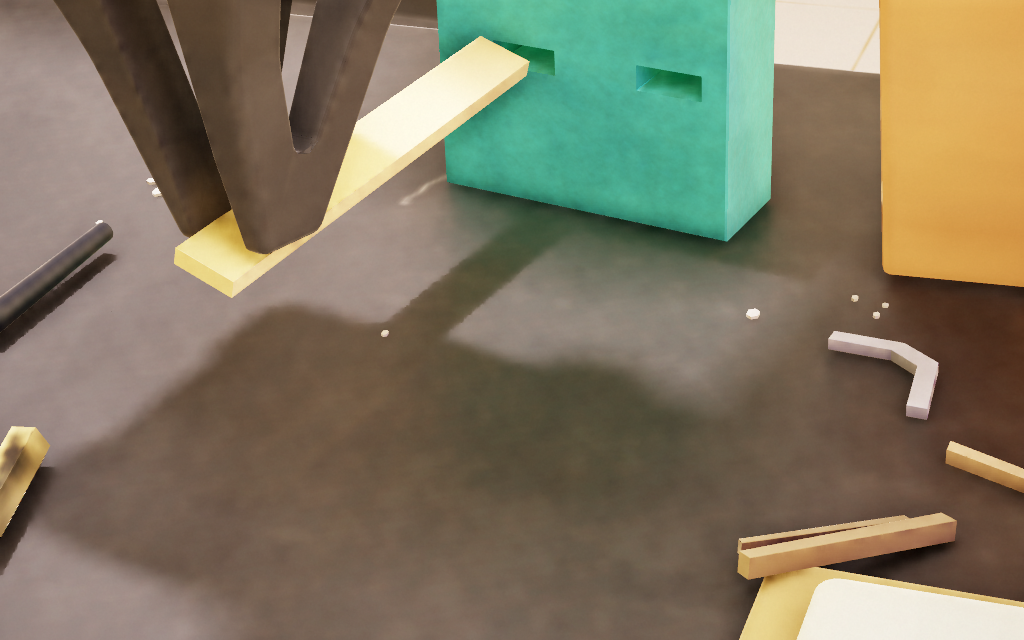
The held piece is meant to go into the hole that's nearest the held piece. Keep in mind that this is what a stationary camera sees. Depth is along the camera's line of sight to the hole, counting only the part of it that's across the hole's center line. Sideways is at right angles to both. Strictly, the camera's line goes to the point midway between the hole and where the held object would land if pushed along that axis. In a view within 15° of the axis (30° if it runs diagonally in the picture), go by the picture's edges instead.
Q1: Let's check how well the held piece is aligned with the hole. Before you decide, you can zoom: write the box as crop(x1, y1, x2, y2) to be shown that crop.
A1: crop(370, 0, 620, 250)
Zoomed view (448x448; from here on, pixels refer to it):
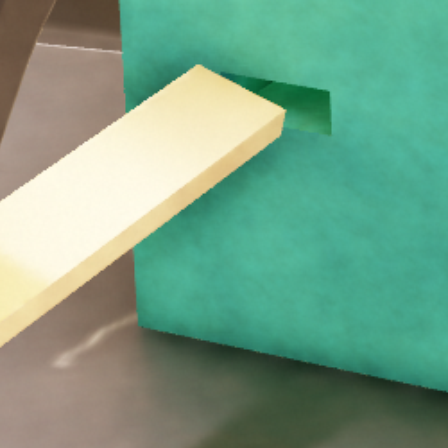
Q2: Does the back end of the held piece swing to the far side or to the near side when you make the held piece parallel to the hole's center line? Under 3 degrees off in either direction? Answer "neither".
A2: neither
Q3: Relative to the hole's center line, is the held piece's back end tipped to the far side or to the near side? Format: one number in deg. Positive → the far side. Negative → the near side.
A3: 1
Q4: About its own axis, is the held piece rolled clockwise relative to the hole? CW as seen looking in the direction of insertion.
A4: Yes
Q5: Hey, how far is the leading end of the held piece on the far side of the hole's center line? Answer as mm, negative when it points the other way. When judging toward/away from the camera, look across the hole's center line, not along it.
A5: 1.4
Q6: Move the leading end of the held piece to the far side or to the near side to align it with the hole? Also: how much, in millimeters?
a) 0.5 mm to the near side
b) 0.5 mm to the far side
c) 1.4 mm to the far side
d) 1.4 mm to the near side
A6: d
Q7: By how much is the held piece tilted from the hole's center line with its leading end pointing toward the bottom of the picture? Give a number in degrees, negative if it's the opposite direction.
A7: 0
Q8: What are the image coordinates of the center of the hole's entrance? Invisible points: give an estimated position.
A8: (275, 103)
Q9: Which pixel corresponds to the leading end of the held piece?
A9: (240, 98)
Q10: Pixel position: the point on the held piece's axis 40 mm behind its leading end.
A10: (16, 257)
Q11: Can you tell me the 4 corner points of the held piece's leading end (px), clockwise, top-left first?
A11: (198, 64), (289, 107), (283, 133), (192, 90)
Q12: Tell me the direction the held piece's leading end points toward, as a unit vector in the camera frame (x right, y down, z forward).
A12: [0.50, -0.45, 0.74]
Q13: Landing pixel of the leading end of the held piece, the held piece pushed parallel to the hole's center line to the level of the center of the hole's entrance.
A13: (252, 90)
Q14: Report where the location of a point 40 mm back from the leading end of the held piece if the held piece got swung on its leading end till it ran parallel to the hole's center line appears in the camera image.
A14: (20, 250)
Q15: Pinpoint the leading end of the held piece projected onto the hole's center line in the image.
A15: (263, 112)
